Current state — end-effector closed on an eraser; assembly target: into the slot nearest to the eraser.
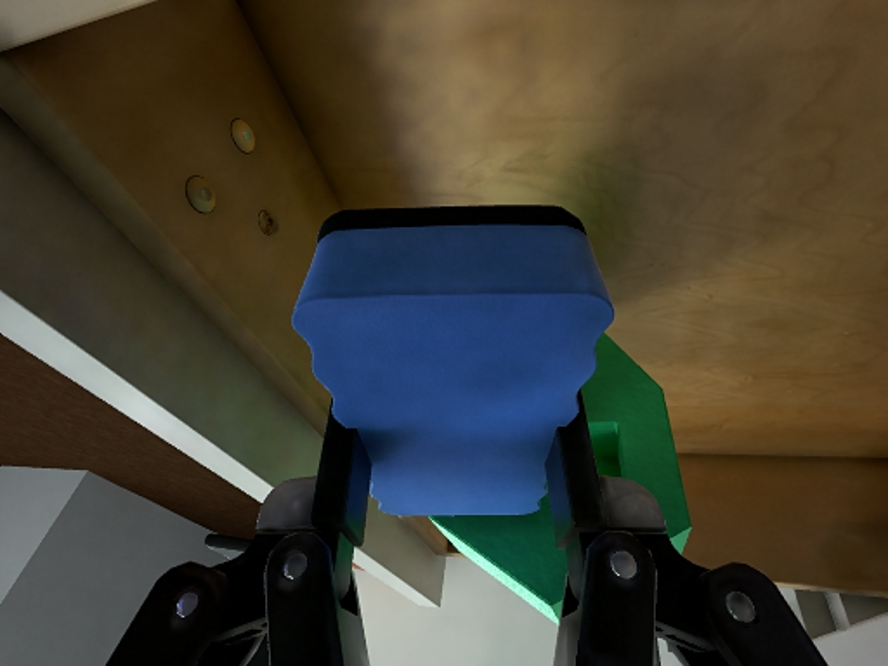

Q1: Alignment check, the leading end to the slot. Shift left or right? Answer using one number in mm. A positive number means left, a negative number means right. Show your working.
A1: Leading end at (458, 483), slot at (547, 451)
Gap along the axis ≈ 16.7 mm
Pushed straight in, it lands at (470, 500)
Its miss has a component of 90.0 px left
Scale that way ≈ 2.63 px/mm
Offset = 90.0 / 2.63 = 34.2 mm
So: -34.2
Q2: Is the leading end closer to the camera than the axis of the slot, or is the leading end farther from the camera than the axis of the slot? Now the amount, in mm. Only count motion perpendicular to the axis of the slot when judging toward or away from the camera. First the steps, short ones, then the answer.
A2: Leading end at (458, 483), slot at (547, 451)
Gap along the axis ≈ 16.7 mm
Pushed straight in, it lands at (470, 500)
Its miss has a component of 13.9 px closer to the camera
Scale that way ≈ 2.53 px/mm
Offset = 13.9 / 2.53 = 5.5 mm
So: 5.5 mm closer
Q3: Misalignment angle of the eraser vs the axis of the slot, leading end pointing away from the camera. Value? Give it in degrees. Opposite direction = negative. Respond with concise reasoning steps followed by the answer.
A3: If it were straight, the eraser would be seen about 26° from end-on
It's seen about 20° from end-on
Its back end leans 26 - 20 = 6° closer to the camera, so its leading end points farther from the camera
So: 6
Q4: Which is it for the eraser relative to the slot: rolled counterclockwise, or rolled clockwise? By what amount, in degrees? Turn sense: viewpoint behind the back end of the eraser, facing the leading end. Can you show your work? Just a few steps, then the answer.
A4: Across its leading end, its midline runs from (395, 483) to (523, 482)
Matched to the slot, that would run from (396, 476) to (523, 490)
So it's rolled about 6° counterclockwise
So: 6 degrees counterclockwise
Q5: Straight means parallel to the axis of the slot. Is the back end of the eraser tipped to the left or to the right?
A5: right
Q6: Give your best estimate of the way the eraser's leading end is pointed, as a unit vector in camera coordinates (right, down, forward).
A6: [0.04, 0.63, 0.78]
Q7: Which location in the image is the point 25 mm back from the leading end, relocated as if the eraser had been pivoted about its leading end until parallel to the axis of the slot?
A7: (438, 451)
